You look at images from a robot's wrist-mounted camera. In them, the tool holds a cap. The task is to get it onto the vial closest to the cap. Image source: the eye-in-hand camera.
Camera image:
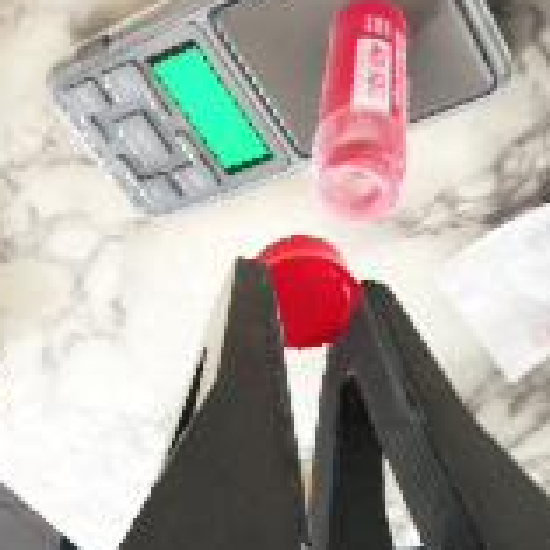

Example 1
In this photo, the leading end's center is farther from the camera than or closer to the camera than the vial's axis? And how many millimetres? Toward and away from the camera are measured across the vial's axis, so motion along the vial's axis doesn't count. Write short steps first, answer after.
Leading end at (298, 274), vial at (357, 193)
Gap along the axis ≈ 23.4 mm
Pushed straight on, it lands at (311, 182)
Its miss has a component of 6.1 px closer to the camera
Scale that way ≈ 4.03 px/mm
Offset = 6.1 / 4.03 = 1.5 mm
=> Closer, 1.5 mm
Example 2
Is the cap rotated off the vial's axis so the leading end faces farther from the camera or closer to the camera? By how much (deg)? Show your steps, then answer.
Leading end at (298, 274)
10 mm back along its center line: (304, 310)
If it were straight, that would be at (291, 320)
The difference has a component of 9.5 px closer to the camera
At about 4.07 px/mm, that's 9.5 / 4.07 = 2.3 mm
Its back end leans asin(2.3 / 10) = 13° that way, so its leading end points farther from the camera
=> Farther, 13°
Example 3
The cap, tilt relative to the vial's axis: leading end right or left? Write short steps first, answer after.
Leading end at (298, 274)
10 mm back along its center line: (304, 310)
If it were straight, that would be at (291, 320)
The difference has a component of 11.7 px right
At about 6.44 px/mm, that's 11.7 / 6.44 = 1.8 mm
Its back end leans asin(1.8 / 10) = 10° that way, so its leading end points left
=> Left
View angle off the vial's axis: 42°
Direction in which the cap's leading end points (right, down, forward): [-0.09, -0.34, 0.94]
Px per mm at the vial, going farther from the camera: 4.0
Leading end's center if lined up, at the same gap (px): (350, 286)
